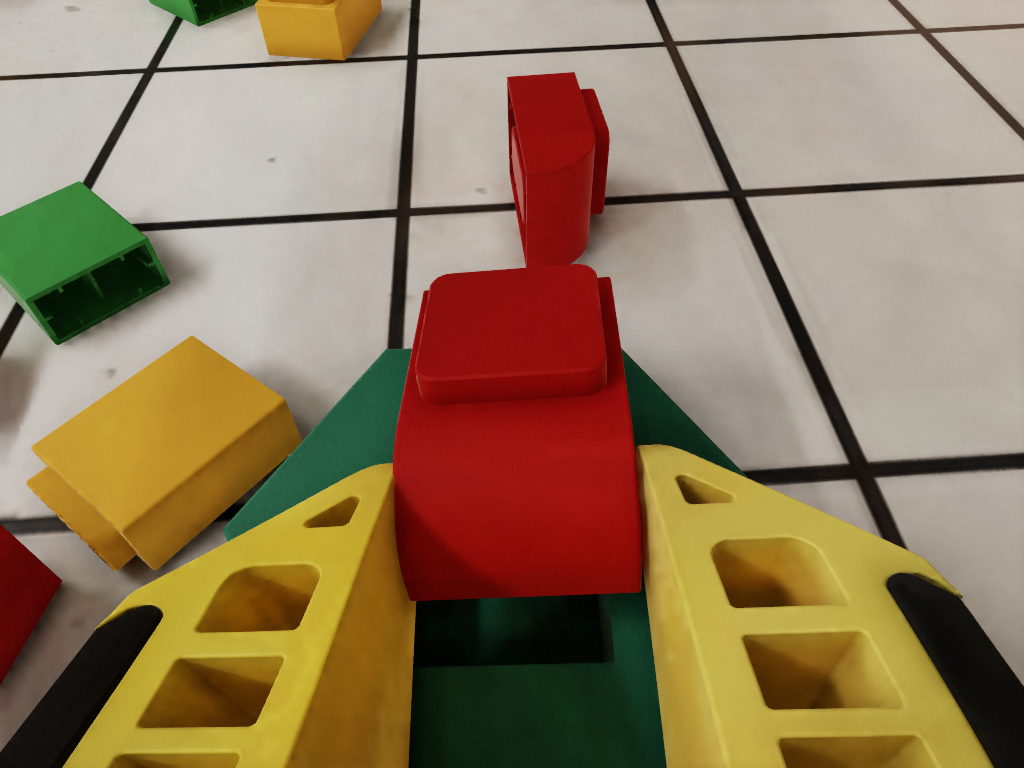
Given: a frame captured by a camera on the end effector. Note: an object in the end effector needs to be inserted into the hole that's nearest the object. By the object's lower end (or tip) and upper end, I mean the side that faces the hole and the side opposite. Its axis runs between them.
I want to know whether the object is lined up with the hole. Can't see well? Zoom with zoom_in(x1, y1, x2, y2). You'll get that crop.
zoom_in(330, 178, 920, 768)
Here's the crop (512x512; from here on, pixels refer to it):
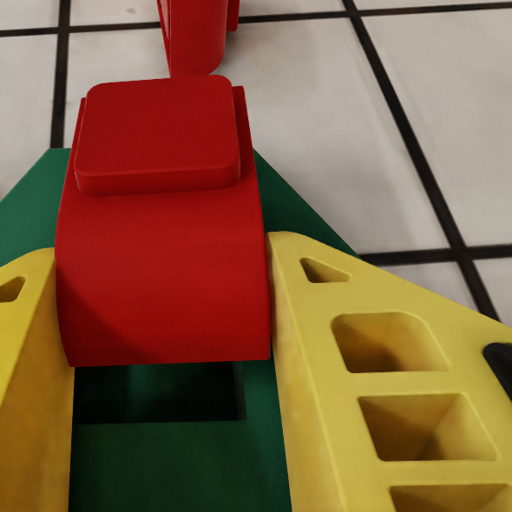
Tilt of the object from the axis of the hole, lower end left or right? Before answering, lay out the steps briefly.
Lower end at (169, 250)
20 mm back along its center line: (158, 168)
If it were straight, that would be at (168, 180)
The difference has a component of 9.2 px left
At about 6.13 px/mm, that's 9.2 / 6.13 = 1.5 mm
Its upper end leans asin(1.5 / 20) = 4° that way, so its lower end points right
=> Right
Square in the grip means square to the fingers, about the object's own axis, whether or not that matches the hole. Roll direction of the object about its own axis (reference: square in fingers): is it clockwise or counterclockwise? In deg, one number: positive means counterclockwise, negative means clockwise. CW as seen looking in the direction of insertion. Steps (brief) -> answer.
Across its lower end, its midline runs from (84, 254) to (255, 245)
Square in the fingers, that would run from (84, 255) to (255, 245)
So it's rolled about 0°
=> 0
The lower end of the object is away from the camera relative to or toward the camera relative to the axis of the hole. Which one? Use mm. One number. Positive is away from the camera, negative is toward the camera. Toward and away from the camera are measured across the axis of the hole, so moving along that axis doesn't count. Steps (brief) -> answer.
Lower end at (169, 250), hole at (149, 296)
Gap along the axis ≈ 11.3 mm
Pushed straight in, it lands at (169, 282)
Its miss has a component of 13.4 px away from the camera
Scale that way ≈ 4.42 px/mm
Offset = 13.4 / 4.42 = 3.0 mm
=> 3.0
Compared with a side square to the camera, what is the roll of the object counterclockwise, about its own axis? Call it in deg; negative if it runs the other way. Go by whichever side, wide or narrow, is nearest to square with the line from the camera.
-6
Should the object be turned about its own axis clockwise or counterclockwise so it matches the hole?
Counterclockwise
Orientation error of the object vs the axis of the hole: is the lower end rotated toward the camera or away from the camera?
Toward
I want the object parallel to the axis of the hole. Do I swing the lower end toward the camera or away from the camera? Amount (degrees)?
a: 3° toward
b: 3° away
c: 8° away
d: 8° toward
c
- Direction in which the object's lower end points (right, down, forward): [0.10, 0.75, 0.65]
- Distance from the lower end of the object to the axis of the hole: 5.1 mm
